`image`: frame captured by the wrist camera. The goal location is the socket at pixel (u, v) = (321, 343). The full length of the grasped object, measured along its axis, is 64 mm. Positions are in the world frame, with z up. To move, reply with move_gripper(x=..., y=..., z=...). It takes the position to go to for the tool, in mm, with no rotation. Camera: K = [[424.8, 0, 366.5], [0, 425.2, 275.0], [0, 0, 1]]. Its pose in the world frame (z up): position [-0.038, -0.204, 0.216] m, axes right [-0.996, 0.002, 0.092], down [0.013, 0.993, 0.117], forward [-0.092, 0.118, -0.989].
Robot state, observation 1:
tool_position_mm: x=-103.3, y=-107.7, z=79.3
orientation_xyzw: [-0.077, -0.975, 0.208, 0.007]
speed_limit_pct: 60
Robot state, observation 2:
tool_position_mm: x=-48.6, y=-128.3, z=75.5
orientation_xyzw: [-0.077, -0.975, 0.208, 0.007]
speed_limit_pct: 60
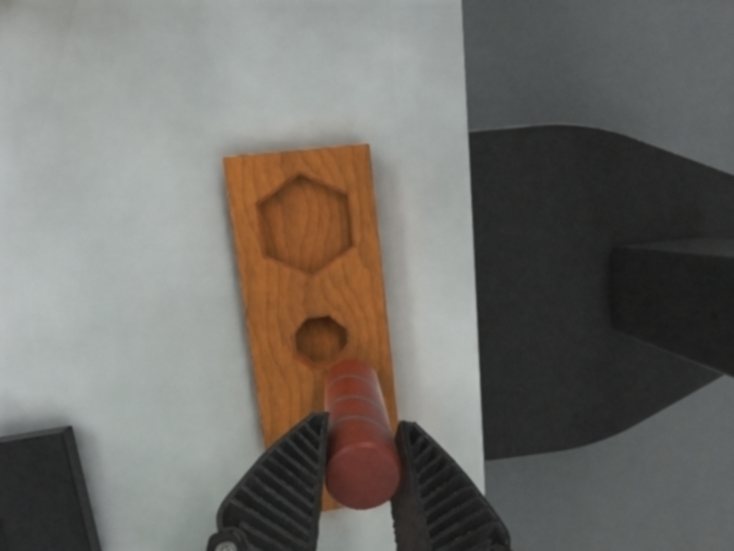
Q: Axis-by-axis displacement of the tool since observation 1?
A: x=54.7, y=-20.6, z=-3.8
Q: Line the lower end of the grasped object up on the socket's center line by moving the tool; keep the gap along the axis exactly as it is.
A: move_gripper(x=-35.0, y=-143.2, z=75.5)
